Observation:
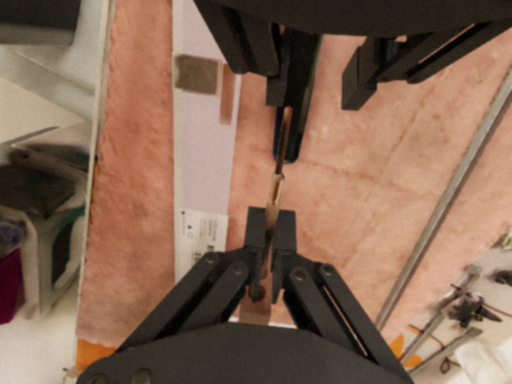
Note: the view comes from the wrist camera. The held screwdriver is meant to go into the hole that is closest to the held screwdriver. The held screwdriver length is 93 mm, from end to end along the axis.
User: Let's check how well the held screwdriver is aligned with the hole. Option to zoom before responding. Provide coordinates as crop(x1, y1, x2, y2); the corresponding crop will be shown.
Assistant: crop(230, 230, 340, 340)
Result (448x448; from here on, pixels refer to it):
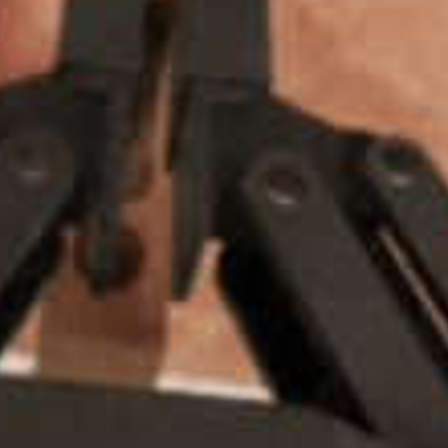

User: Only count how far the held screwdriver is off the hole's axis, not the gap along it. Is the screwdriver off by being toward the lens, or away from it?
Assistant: Toward the lens, 3 mm.

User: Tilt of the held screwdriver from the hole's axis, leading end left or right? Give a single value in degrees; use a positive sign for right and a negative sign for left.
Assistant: 0
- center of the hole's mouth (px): [109, 253]
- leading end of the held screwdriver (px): [126, 176]
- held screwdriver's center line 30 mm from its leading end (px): [150, 39]
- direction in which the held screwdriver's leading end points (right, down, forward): [-0.08, 0.72, 0.69]
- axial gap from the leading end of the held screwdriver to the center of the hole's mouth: 29 mm
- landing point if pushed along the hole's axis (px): [108, 274]
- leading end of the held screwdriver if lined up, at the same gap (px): [127, 154]
